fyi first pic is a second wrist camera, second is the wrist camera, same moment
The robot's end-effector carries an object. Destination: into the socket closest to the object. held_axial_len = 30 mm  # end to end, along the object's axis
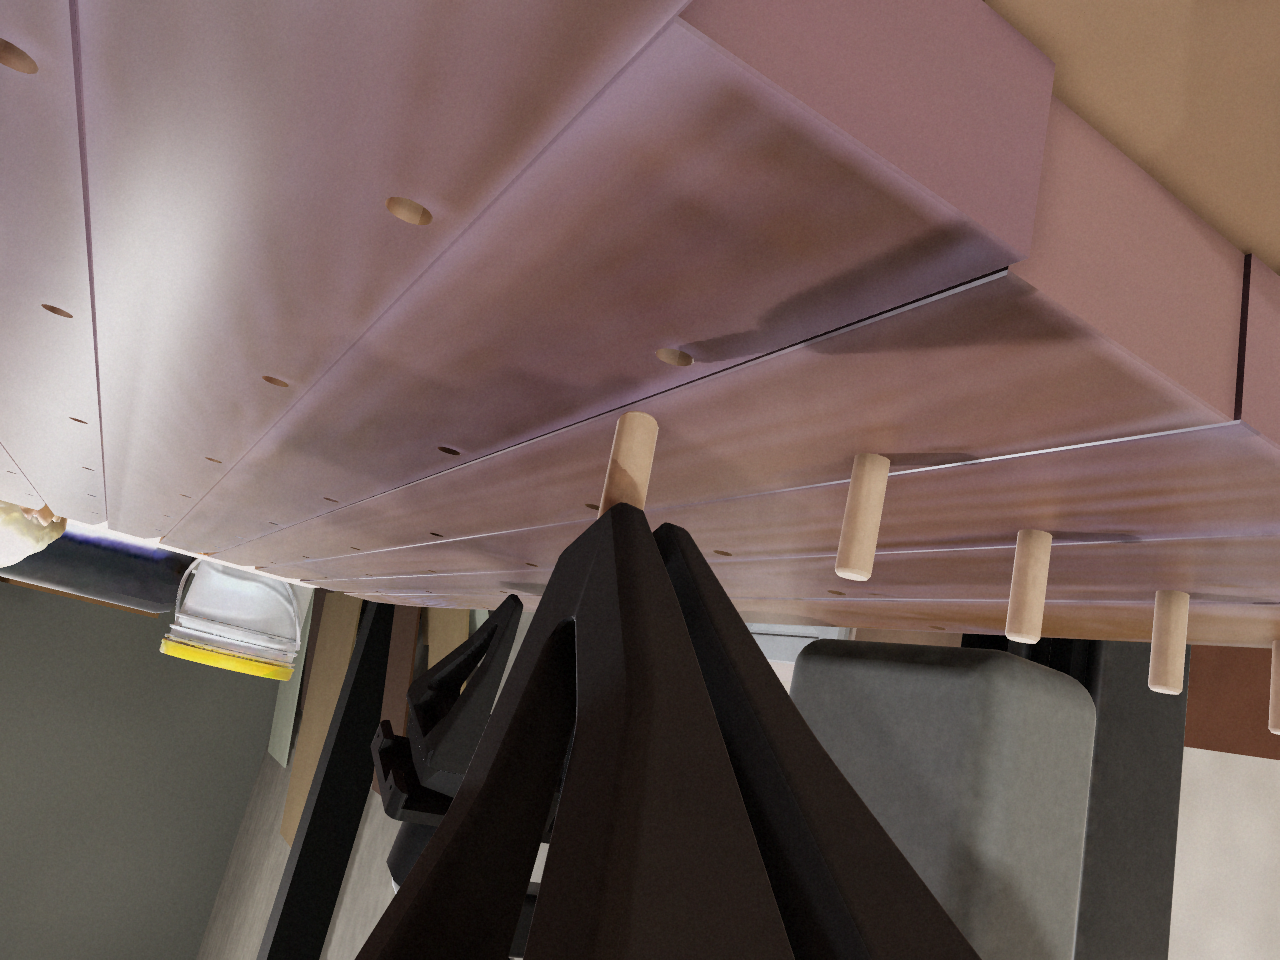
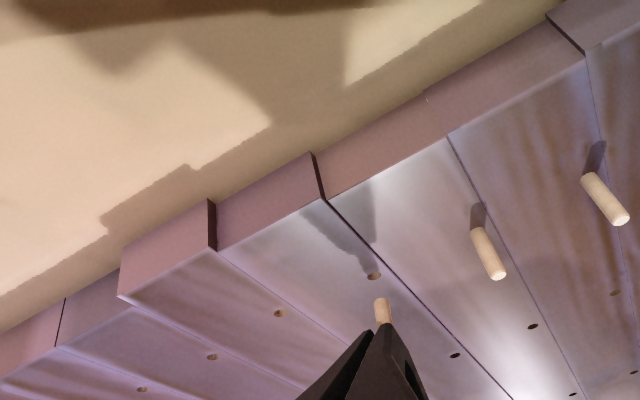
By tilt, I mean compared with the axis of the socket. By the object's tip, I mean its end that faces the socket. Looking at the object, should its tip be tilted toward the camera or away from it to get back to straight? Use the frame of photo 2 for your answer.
toward
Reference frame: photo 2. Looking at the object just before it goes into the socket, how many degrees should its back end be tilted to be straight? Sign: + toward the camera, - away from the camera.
-10°
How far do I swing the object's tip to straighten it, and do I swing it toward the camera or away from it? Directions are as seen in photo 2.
10°, toward the camera
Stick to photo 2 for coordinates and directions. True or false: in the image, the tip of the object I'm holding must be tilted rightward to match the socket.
False
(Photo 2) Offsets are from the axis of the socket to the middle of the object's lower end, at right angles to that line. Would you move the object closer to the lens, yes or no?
Yes
